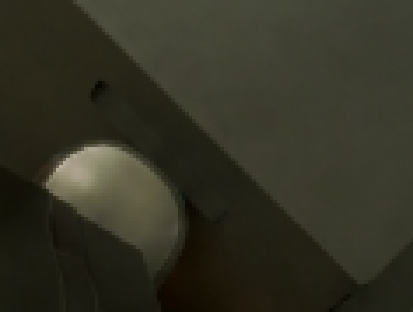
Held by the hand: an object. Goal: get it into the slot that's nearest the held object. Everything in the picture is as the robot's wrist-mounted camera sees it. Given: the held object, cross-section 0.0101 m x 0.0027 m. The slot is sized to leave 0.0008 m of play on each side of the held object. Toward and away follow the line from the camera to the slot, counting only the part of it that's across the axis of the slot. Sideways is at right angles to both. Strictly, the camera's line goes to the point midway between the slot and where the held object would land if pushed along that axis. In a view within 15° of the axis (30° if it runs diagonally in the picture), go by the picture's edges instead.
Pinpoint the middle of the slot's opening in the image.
[158, 152]
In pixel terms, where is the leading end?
[147, 163]
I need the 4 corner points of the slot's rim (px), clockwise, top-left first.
[99, 76], [231, 208], [215, 226], [87, 97]
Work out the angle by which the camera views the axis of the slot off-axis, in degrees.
70°
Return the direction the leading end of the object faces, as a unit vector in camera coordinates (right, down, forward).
[0.59, -0.75, 0.30]
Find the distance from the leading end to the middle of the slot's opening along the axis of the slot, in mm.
1.7 mm
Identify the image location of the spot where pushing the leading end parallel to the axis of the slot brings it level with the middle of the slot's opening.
[165, 146]
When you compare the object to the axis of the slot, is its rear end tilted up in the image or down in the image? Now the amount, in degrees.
Down, 10°
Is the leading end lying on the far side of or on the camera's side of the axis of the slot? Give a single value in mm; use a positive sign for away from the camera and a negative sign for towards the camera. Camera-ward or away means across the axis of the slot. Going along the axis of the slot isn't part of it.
-1.6
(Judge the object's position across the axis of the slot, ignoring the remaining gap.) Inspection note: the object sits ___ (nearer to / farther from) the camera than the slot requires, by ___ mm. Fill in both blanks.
Nearer to, 1.6 mm
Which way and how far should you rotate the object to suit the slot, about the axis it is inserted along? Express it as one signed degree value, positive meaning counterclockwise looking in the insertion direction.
+8°
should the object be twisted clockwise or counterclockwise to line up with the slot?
counterclockwise
